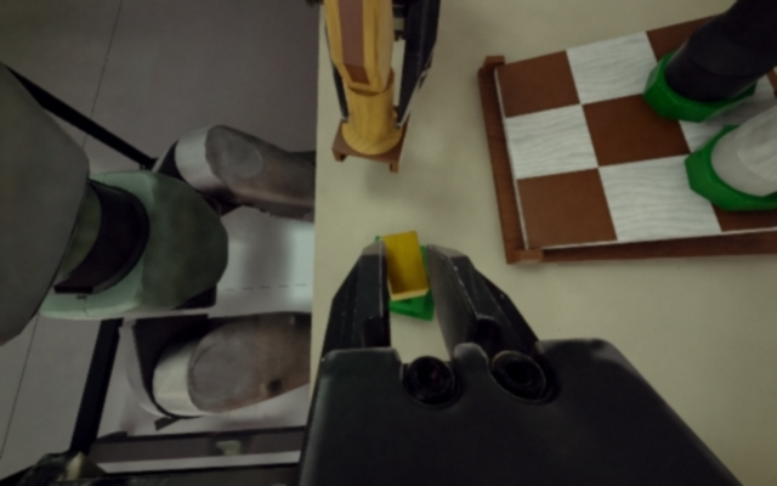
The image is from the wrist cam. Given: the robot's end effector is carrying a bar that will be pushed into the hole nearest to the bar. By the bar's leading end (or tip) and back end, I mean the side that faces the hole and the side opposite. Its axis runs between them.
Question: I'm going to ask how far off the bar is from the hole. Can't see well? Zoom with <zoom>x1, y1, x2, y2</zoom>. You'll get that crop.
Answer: <zoom>330, 240, 460, 370</zoom>
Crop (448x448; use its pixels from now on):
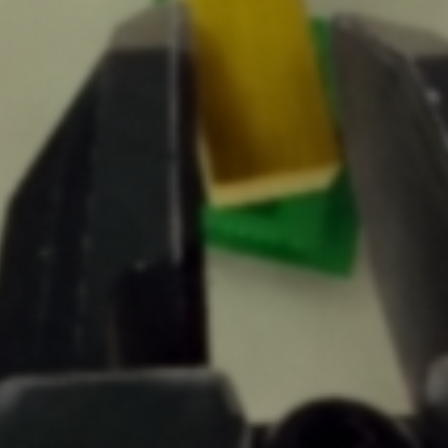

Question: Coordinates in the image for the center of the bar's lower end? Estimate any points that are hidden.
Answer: (251, 102)

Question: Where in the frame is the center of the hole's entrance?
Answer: (250, 129)

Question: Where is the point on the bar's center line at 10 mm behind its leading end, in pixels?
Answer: (254, 80)

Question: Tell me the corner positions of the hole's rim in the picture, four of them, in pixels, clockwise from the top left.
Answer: (216, 40), (316, 62), (284, 222), (181, 198)

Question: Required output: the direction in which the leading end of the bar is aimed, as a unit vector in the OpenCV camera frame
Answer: [0.01, 0.37, 0.93]

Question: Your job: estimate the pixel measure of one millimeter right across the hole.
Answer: 5.9

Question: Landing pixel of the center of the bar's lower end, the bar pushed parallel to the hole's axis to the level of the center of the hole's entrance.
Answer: (240, 130)

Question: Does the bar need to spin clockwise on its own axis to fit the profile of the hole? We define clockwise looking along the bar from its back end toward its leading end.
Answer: Yes

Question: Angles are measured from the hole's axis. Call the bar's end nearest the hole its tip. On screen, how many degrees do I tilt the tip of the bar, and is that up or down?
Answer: 7°, up

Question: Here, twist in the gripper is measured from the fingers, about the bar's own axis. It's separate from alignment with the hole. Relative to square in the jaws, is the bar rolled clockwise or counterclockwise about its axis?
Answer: Counterclockwise

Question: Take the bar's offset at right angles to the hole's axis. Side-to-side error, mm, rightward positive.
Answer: -1.7 mm

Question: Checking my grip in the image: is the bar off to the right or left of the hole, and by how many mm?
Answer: Left, 1.7 mm
